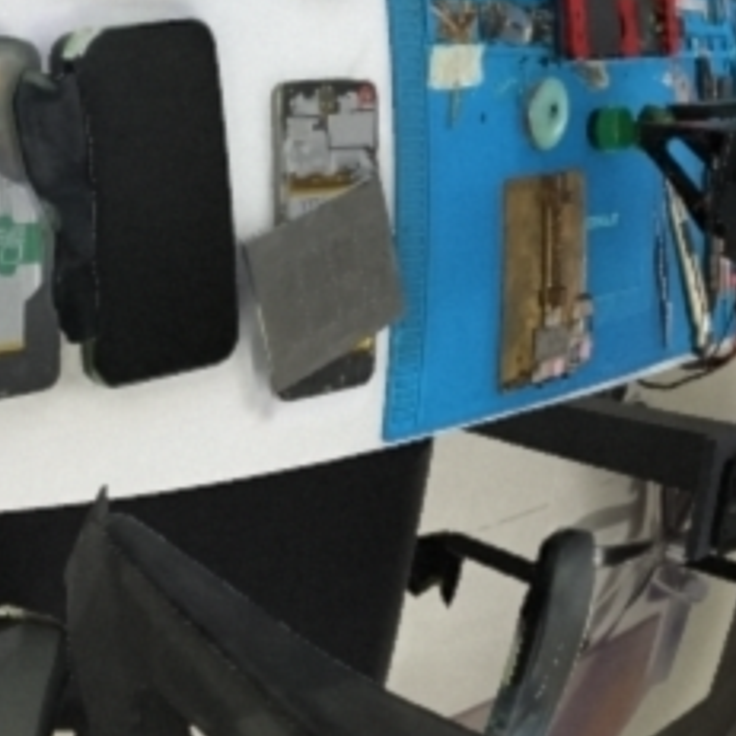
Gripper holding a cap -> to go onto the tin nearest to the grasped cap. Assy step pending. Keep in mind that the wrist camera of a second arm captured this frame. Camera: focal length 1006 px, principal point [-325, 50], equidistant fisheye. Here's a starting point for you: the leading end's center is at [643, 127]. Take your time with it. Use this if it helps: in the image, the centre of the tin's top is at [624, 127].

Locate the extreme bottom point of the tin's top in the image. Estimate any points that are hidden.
[625, 150]
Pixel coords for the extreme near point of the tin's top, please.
[613, 128]
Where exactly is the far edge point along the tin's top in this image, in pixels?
[635, 126]
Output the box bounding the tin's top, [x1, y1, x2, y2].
[614, 105, 635, 149]
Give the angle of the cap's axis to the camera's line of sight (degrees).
64°
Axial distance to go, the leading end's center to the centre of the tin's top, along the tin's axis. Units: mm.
Unclear at this size: probably 0 to 68 mm. A closer look would settle it.
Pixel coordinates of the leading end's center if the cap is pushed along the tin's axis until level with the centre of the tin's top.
[632, 128]
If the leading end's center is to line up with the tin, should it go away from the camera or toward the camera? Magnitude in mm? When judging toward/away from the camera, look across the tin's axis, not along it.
Can't tell exactly from this view: somewhere between 21.0 mm toward and 4.0 mm toward. A closer look or another angle would help.
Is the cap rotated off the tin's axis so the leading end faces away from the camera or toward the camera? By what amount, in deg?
Toward, 4°
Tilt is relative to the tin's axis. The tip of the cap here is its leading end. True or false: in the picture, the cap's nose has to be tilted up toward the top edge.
False
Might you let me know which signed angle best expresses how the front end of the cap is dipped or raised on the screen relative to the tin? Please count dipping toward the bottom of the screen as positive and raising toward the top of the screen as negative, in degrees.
-19°
